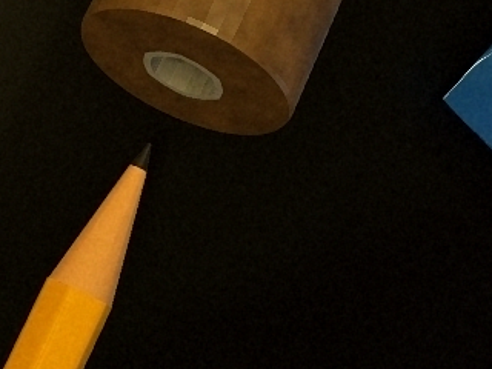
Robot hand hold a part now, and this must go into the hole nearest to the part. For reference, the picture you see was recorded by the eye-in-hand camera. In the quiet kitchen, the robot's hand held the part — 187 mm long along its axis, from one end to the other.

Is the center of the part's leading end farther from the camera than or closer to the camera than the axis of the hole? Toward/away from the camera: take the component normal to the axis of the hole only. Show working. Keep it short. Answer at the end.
Leading end at (149, 143), hole at (182, 76)
Gap along the axis ≈ 10.2 mm
Pushed straight in, it lands at (188, 62)
Its miss has a component of 15.4 px closer to the camera
Scale that way ≈ 3.77 px/mm
Offset = 15.4 / 3.77 = 4.1 mm
Final answer: Closer

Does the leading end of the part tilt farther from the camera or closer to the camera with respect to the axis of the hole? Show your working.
If it were straight, the part would be seen about 71° from end-on
It's seen about 78° from end-on
Its tail end leans 78 - 71 = 7° farther from the camera, so its leading end points closer to the camera
Final answer: Closer

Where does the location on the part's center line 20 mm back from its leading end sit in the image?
(66, 319)

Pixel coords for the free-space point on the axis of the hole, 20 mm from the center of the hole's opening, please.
(107, 235)

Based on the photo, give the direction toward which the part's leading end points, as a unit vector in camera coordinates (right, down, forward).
[0.43, -0.89, 0.16]
